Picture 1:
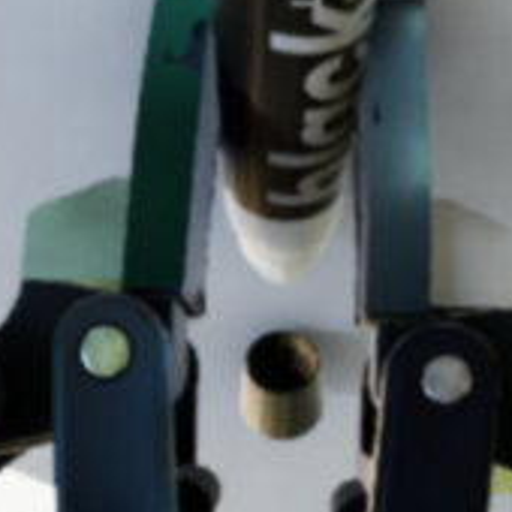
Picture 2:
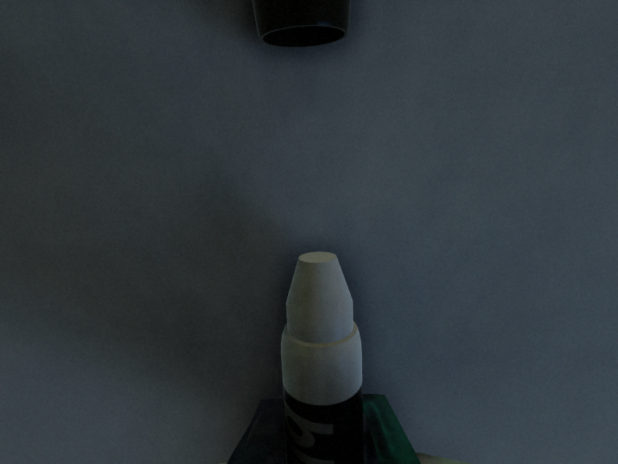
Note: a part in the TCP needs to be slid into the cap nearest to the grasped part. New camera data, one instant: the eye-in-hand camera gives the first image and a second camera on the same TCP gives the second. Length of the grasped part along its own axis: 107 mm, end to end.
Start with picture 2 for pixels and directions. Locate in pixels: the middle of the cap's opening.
(303,37)
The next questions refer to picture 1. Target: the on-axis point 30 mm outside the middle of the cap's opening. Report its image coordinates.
(282,288)
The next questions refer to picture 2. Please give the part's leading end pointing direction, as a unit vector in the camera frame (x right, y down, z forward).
[-0.04, -0.98, -0.21]
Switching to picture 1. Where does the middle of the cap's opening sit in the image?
(282,361)
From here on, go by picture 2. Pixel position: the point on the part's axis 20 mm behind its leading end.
(321,343)
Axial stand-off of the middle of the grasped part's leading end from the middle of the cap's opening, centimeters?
4.14 cm
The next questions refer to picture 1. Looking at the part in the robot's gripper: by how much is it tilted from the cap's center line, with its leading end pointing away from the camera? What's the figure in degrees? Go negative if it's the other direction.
5
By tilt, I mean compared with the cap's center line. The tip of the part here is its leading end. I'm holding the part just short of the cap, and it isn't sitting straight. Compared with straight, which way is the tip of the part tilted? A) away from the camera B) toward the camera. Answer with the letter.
A
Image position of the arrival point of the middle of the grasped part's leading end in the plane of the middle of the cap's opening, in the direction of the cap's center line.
(280,370)
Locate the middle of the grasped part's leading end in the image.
(280,264)
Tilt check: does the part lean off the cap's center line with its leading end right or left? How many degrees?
1° left
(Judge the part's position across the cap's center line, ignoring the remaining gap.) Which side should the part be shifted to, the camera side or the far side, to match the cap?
The far side, 2.2 mm.
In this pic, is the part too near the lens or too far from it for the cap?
Too near
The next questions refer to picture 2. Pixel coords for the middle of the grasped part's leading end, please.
(317,256)
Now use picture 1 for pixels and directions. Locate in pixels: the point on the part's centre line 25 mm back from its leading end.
(283,182)
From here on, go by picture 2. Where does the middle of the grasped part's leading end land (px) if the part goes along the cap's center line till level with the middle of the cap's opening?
(305,34)
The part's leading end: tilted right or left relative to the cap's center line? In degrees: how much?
1° right
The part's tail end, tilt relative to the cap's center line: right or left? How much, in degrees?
1° left
